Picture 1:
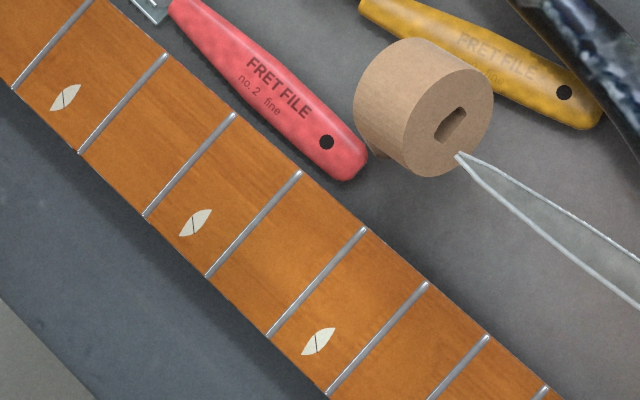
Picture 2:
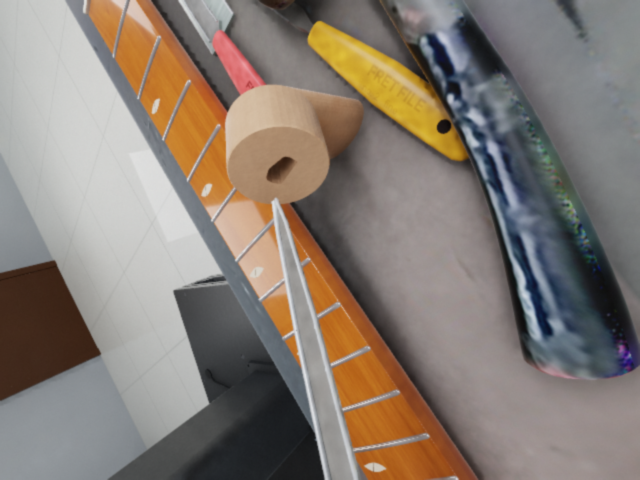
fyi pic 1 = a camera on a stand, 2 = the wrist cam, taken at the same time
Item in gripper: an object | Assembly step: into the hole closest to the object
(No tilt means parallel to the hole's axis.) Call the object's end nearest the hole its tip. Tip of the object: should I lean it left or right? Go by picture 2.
Right.
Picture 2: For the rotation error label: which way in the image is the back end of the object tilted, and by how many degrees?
Right, 4°
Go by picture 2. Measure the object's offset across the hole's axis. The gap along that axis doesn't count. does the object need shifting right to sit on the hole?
yes
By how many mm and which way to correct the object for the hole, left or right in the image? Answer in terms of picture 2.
3 mm right
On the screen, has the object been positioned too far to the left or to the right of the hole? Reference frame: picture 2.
It has been positioned too far to the left.
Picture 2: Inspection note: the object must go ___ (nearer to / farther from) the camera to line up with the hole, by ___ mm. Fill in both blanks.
Nearer to, 5 mm
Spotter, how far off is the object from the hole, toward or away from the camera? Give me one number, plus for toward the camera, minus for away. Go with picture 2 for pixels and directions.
-5 mm
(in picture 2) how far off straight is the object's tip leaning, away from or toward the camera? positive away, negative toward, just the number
-3°
